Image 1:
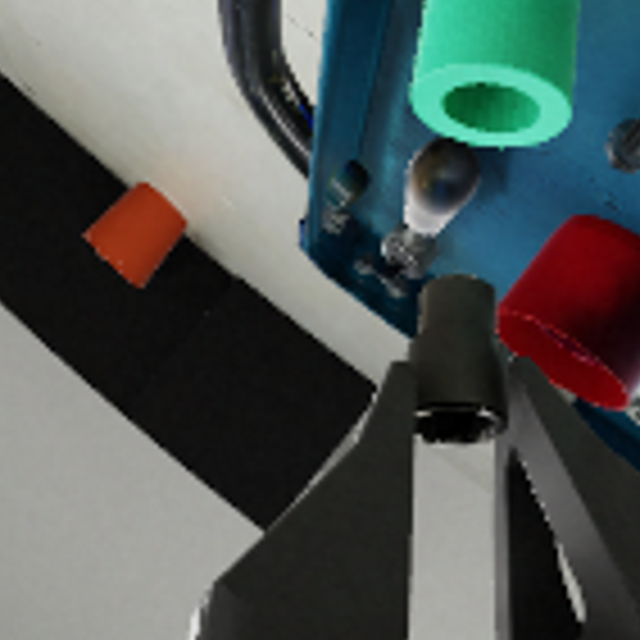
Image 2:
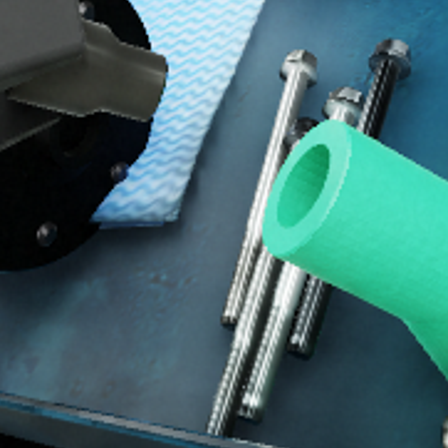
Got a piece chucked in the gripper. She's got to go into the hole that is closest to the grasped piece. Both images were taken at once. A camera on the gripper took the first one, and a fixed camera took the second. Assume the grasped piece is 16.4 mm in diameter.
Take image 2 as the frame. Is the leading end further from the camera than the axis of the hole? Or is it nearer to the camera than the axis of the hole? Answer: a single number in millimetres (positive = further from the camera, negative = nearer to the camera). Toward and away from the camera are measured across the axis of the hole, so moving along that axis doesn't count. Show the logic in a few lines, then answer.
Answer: Image 2: leading end at (156, 89), hole at (302, 185)
Image 1: leading end at (459, 291), hole at (490, 109)
Let g be the gap along the axis, d the offset away from image 2's camera, and s the offset downward in image 2
s ≈ -3.0 mm
In image 2 it looks 31.4 mm out along the axis: 0.92 g + 0.4 d = 31.4
In image 1 it looks -1.5 mm across the axis (right is positive): 0.77 d + 0.64 s = -1.5
Solving: g = 33.9 mm, d = 0.5 mm
So: 0.5
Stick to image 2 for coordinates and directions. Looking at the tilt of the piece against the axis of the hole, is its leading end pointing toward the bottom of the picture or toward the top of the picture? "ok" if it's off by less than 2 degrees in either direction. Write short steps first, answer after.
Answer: Leading end at (156, 89)
10 mm back along its center line: (103, 74)
If it were straight, that would be at (107, 62)
The difference has a component of 12.1 px toward the bottom of the picture
At about 5.68 px/mm, that's 12.1 / 5.68 = 2.1 mm
Its tail end leans asin(2.1 / 10) = 12° that way, so its leading end points toward the top of the picture
So: Up
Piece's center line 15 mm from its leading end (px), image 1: (457, 371)
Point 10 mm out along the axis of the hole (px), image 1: (484, 158)
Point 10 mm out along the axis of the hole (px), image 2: (259, 162)
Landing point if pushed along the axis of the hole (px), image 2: (309, 171)
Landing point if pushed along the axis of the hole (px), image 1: (481, 115)
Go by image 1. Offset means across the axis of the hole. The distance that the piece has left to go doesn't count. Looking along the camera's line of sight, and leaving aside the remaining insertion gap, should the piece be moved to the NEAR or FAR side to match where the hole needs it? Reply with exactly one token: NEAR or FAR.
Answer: NEAR
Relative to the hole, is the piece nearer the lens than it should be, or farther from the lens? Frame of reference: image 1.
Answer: Farther
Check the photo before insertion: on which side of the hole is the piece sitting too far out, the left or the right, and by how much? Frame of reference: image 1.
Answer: The left, 1.5 mm
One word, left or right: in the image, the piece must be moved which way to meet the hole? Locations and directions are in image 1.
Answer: right
